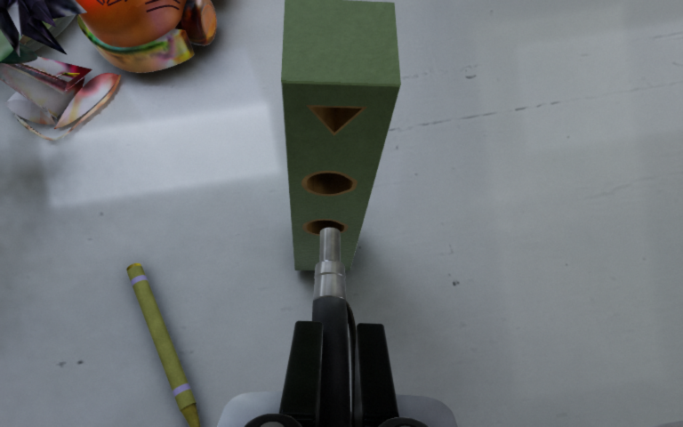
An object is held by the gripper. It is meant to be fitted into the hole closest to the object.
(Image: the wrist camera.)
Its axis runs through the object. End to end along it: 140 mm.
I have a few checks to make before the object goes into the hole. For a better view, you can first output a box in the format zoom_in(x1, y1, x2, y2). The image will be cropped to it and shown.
zoom_in(160, 70, 500, 410)
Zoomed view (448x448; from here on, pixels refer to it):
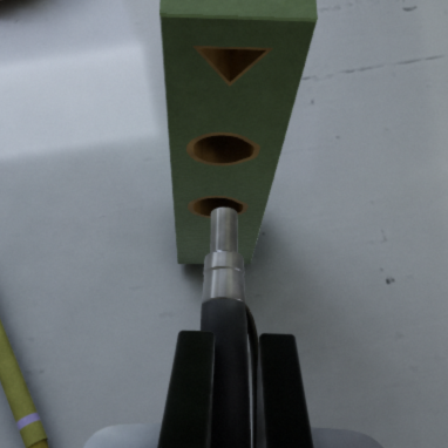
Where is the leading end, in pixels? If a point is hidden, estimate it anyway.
(224, 212)
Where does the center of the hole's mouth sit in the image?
(223, 150)
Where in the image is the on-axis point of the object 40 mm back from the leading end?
(223, 391)
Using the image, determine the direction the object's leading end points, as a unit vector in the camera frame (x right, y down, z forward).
[-0.01, -0.89, 0.46]
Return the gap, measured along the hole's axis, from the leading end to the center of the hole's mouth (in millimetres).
22 mm
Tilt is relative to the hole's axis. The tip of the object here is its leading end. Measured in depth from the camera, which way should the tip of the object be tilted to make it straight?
Toward the camera
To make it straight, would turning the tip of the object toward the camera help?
Yes
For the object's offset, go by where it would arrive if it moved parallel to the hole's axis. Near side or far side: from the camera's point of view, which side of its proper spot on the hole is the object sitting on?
Near side
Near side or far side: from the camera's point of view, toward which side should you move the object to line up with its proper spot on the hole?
Far side
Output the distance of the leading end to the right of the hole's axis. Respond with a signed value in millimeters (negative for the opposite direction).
0
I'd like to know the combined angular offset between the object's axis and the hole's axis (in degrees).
3°
